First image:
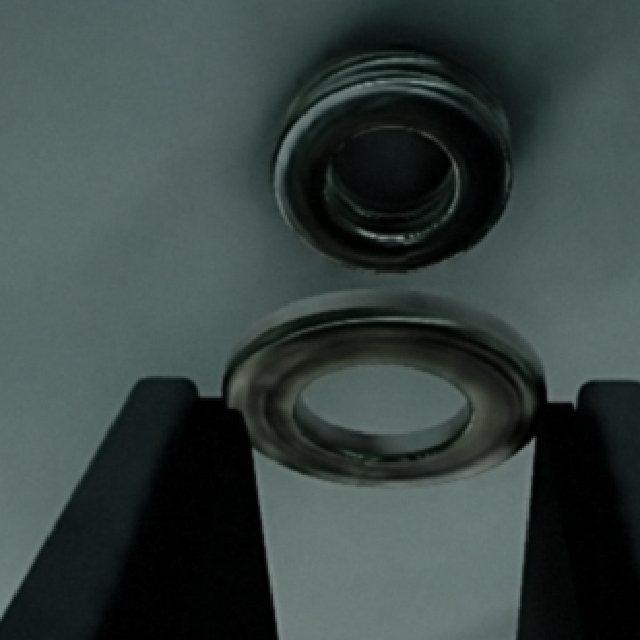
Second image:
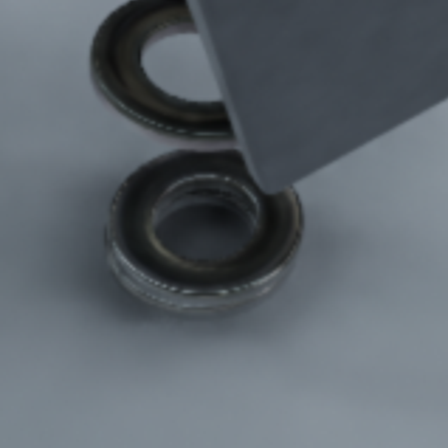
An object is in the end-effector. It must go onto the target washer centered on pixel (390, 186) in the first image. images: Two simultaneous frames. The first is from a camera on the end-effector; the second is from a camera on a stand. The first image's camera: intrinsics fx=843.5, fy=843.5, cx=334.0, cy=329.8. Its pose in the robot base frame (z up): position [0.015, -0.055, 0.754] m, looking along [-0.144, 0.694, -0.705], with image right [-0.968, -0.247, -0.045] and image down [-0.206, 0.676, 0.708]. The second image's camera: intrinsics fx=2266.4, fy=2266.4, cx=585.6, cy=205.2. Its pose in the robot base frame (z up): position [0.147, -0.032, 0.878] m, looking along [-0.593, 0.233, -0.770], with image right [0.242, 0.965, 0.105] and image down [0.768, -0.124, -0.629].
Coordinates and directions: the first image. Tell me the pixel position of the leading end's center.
x=382, y=389
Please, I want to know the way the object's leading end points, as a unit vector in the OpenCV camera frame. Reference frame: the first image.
[0.06, -0.79, 0.61]
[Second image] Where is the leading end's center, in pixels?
x=196, y=74
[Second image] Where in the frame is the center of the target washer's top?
x=206, y=217
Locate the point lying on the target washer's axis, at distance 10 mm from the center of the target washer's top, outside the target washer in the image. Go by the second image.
x=203, y=153
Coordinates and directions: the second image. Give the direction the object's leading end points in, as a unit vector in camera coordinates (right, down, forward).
[-0.22, 0.65, 0.72]
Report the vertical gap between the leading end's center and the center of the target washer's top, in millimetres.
22
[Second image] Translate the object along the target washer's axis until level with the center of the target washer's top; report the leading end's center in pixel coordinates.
x=202, y=223
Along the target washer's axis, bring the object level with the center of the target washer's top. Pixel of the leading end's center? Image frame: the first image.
x=384, y=179
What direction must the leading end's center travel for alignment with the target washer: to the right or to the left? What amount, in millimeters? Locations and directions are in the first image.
1 mm right
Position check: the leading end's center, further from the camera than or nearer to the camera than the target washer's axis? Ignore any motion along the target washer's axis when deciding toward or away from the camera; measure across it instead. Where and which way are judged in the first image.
nearer
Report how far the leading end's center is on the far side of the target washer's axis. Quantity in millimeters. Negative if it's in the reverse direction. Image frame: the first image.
-1
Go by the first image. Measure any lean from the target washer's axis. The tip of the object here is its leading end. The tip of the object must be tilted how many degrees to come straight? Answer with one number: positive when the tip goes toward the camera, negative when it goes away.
-7°
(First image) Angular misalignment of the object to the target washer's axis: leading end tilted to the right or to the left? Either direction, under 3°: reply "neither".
neither
